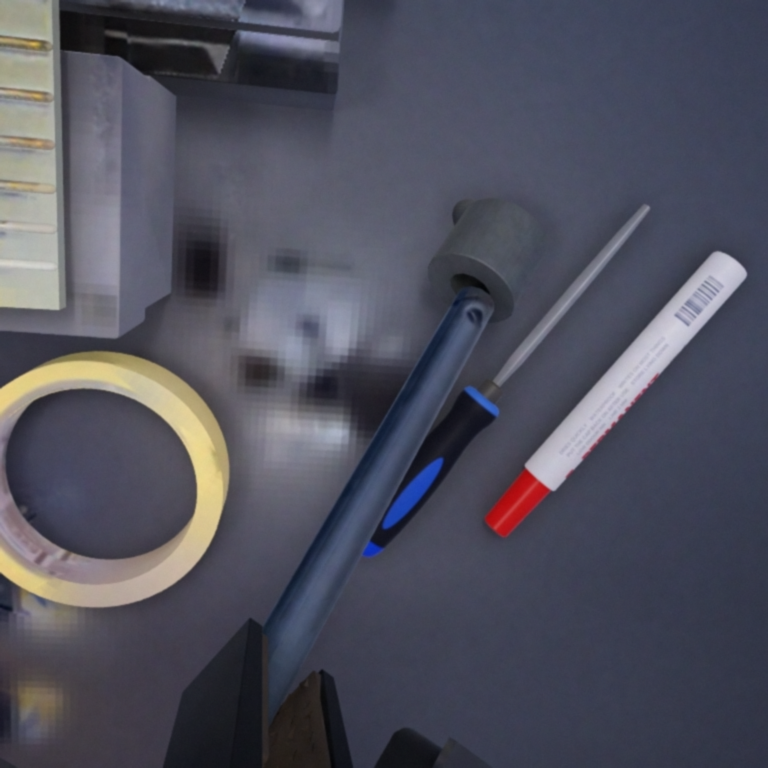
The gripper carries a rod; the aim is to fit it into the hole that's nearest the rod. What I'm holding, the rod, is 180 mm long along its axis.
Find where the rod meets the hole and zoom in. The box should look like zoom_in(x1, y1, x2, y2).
zoom_in(390, 260, 540, 410)
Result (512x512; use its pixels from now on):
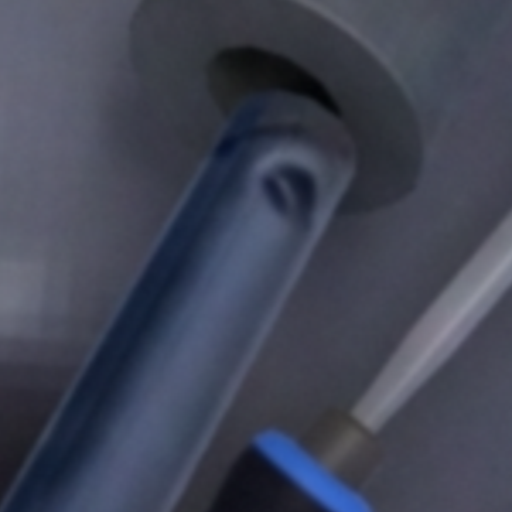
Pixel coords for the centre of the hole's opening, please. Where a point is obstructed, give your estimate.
[273, 101]
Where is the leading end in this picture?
[293, 141]
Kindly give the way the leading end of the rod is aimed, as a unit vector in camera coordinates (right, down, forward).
[0.44, -0.72, 0.54]
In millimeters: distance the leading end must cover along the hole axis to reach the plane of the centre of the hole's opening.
1.1 mm
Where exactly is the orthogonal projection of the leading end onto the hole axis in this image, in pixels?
[268, 108]
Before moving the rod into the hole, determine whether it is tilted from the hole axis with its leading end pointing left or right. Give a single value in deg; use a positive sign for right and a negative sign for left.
-2
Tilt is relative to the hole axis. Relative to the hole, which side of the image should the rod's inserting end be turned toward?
Right
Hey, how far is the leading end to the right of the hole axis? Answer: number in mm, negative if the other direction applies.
4.0
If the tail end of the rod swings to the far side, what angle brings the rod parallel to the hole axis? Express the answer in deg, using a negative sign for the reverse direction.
7
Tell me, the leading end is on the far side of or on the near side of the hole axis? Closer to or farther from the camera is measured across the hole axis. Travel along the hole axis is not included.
far side
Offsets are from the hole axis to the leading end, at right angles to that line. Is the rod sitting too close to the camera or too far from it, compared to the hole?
Too far
